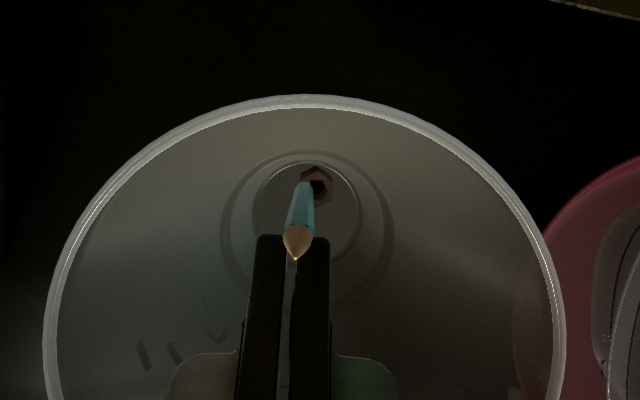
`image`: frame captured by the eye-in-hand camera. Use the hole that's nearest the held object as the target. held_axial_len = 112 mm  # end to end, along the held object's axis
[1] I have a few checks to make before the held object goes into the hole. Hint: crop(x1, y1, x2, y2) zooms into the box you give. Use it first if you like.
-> crop(230, 130, 330, 230)
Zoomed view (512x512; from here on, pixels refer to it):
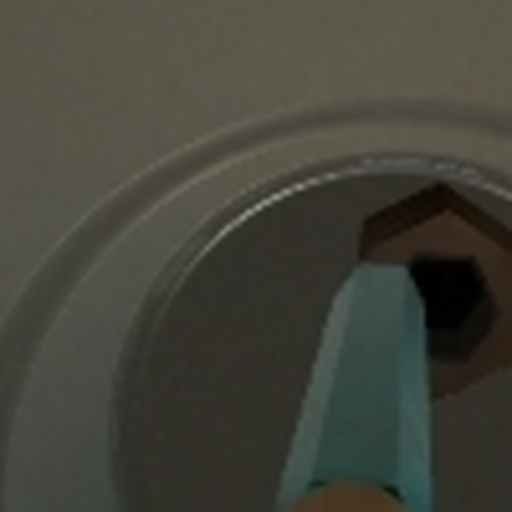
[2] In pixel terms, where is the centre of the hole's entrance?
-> [440, 307]
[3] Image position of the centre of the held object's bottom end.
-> [379, 303]
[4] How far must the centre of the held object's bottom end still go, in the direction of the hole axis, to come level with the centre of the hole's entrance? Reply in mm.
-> Can't tell exactly from nearly end-on: probably 18 to 41 mm. A side view would help.
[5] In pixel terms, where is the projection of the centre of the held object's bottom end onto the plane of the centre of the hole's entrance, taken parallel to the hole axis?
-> [380, 269]
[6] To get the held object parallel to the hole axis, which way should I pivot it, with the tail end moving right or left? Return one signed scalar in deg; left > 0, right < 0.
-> 0
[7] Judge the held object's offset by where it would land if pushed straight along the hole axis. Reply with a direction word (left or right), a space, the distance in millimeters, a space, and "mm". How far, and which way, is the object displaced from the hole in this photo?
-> left 5.4 mm
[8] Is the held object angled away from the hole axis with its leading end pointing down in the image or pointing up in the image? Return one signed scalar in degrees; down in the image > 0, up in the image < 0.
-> -1
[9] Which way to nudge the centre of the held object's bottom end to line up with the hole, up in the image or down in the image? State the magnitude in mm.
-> down, 3.4 mm
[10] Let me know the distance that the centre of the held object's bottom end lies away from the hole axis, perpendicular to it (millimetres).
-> 6.4 mm
